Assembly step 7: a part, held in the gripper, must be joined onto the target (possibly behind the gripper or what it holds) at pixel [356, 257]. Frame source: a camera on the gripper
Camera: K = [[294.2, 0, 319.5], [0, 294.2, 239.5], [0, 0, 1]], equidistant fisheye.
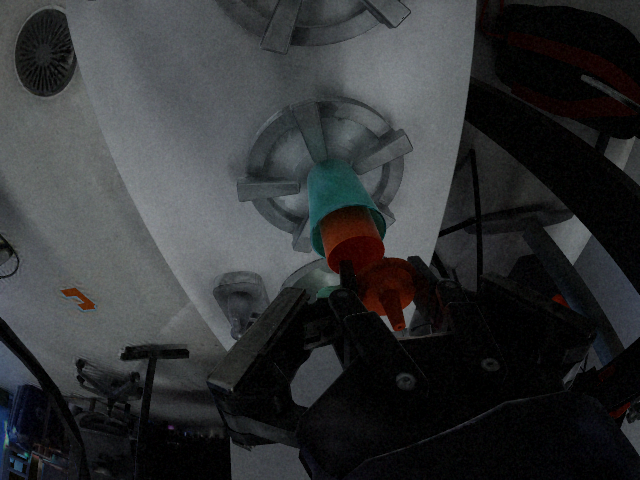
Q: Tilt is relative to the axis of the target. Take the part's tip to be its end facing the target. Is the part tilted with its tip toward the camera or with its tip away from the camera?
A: It's tilted 9° with its tip away from the camera.

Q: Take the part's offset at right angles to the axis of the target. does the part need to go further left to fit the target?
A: yes
